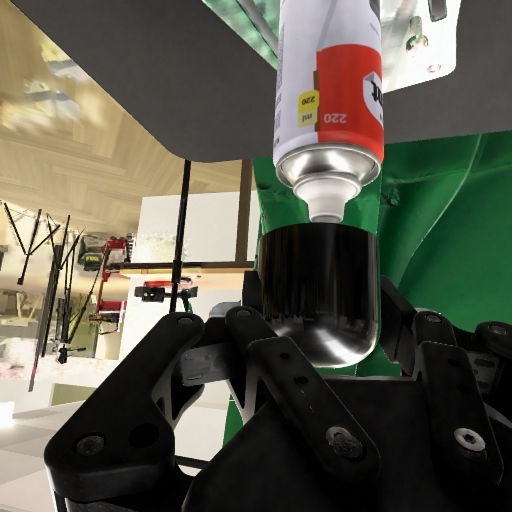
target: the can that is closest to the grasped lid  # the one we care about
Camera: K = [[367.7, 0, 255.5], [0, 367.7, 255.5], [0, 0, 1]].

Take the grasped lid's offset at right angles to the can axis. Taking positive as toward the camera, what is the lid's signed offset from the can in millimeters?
+4 mm
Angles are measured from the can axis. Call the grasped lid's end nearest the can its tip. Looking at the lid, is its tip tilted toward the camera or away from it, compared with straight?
away
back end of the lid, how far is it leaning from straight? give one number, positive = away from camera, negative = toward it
-5°
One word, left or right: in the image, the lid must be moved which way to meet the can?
right
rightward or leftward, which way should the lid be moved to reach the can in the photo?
rightward
